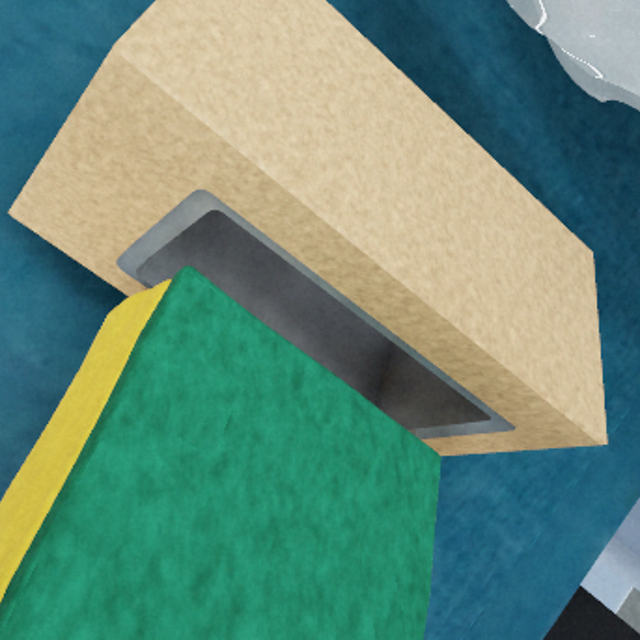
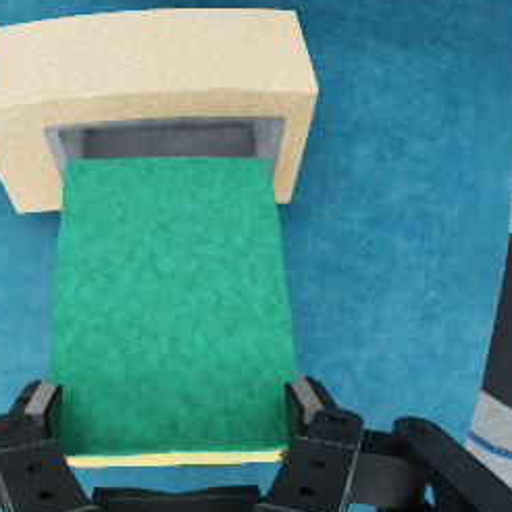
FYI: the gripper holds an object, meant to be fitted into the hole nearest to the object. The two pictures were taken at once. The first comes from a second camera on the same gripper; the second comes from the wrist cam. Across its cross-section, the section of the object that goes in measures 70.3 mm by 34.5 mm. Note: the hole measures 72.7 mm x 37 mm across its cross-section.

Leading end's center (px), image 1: (274, 375)
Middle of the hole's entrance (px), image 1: (304, 342)
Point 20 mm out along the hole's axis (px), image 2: (166, 200)
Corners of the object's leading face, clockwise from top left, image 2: (66, 156), (267, 154), (253, 210), (79, 211)
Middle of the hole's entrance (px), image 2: (166, 157)

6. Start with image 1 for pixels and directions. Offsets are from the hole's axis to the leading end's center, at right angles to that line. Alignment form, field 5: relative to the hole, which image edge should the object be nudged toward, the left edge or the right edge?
Right edge

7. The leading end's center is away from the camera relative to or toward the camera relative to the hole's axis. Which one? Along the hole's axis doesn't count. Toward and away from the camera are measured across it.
Away

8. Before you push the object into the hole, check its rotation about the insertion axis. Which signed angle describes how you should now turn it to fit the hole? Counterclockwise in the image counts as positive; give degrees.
+3°

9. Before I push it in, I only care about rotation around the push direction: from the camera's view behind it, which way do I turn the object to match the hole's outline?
Counterclockwise
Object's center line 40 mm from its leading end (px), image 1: (202, 590)
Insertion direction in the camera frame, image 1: [0.34, -0.69, 0.64]
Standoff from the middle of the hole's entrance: 6.5 mm
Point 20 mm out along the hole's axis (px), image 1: (275, 433)
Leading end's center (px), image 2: (166, 183)
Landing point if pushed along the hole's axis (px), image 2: (166, 170)
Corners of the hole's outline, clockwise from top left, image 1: (130, 270), (216, 205), (494, 419), (364, 435)
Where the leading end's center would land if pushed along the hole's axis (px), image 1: (283, 348)
